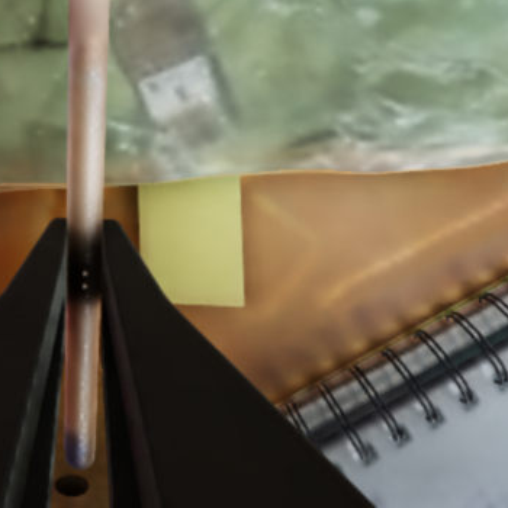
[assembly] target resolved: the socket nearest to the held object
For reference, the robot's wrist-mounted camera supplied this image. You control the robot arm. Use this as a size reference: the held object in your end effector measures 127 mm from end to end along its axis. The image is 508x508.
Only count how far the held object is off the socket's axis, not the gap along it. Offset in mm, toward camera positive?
-3.5 mm
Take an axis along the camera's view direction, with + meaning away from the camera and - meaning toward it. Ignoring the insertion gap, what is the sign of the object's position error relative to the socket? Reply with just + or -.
+
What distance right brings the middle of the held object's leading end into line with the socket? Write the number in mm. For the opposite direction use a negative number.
-1.7
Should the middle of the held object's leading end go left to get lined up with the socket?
yes
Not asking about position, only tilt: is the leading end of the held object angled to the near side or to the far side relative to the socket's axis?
far side
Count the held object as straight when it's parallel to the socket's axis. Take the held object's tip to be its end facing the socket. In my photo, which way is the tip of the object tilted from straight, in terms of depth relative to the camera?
Away from the camera
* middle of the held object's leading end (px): x=79, y=459
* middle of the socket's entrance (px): x=71, y=485
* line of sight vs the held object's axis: 38.5°
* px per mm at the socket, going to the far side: 2.7
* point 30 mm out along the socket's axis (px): x=74, y=348
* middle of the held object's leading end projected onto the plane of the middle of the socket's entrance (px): x=79, y=476
